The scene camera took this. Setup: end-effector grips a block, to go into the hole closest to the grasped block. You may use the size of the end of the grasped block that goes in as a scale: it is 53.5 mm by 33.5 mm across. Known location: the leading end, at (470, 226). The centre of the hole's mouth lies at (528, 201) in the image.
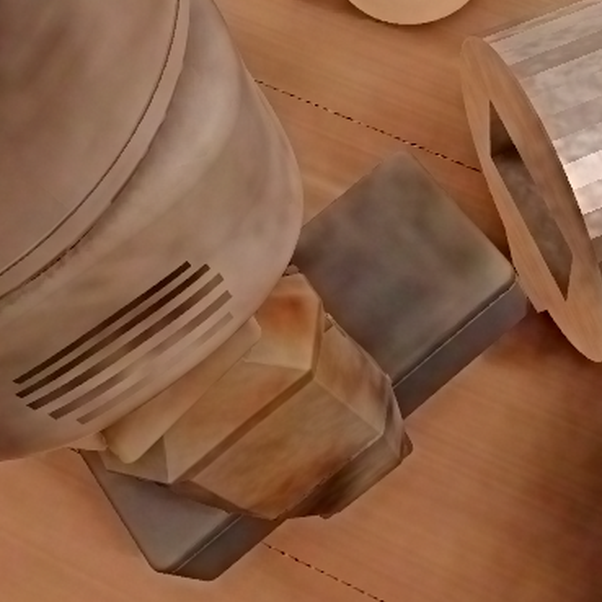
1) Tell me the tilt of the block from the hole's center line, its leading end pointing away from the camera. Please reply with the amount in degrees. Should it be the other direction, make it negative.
-4
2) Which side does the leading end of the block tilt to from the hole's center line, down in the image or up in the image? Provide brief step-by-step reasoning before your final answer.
Leading end at (470, 226)
50 mm back along its center line: (337, 337)
If it were straight, that would be at (309, 292)
The difference has a component of 52.2 px down in the image
At about 3.5 px/mm, that's 52.2 / 3.5 = 14.9 mm
Its tail end leans asin(14.9 / 50) = 17° that way, so its leading end points up in the image
Answer: Up
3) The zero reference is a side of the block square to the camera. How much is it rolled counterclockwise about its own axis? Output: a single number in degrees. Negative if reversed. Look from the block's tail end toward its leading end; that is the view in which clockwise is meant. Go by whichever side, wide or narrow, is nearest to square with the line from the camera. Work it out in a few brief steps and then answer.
Across its leading end, its midline runs from (418, 168) to (526, 288)
Square to the camera, that would run from (414, 158) to (526, 293)
So it's rolled about 23° counterclockwise
Answer: +23
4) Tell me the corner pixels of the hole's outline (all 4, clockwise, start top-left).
(489, 97), (573, 254), (566, 303), (490, 156)
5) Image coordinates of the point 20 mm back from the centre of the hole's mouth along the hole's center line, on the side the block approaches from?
(466, 226)
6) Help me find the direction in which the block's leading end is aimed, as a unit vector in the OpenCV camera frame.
[0.76, -0.63, 0.12]
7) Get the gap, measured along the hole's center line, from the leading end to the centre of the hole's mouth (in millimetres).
18.7 mm
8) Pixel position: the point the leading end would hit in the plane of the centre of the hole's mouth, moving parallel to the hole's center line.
(528, 202)
